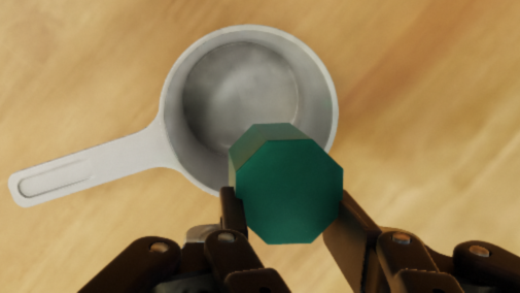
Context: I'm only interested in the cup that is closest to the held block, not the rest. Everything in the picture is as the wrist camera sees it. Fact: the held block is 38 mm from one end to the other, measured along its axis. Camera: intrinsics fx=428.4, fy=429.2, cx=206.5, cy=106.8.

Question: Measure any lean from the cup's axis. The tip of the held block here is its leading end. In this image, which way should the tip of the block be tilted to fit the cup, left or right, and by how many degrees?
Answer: Right, 2 degrees
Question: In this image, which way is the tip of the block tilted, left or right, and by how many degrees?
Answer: Left, 2 degrees
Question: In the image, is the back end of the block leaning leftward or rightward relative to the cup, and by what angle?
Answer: Rightward, 2°
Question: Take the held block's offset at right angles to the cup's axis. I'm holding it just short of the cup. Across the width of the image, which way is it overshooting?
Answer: To the right.
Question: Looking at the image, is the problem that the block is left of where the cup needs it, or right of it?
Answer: It's right of it.
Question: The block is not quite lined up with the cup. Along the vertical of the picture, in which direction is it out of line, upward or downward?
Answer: Downward
